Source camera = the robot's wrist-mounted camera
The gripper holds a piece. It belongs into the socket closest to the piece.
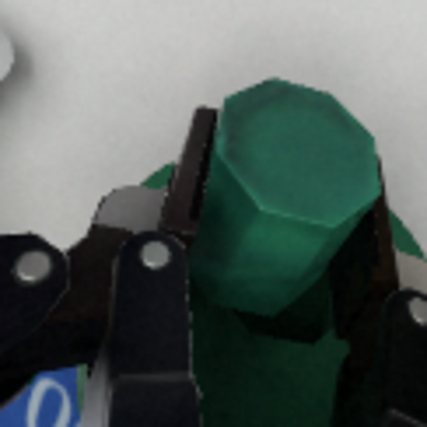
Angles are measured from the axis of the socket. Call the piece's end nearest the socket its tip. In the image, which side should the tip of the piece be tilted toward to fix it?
Right
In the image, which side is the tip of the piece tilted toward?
Left
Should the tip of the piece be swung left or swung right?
It should be swung right.
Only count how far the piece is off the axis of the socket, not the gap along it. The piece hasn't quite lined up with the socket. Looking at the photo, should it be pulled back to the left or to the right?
It should be pulled back to the right.
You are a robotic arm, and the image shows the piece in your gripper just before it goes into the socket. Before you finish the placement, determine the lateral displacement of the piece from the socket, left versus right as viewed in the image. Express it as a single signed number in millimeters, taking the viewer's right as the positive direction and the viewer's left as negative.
-11.2 mm
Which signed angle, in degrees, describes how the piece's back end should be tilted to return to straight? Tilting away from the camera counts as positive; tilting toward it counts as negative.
+7.8°
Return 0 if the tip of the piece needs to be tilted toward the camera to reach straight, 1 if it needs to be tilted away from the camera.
0
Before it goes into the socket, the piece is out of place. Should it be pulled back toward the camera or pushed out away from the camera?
Pushed out
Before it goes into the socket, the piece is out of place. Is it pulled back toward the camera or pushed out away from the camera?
Pulled back
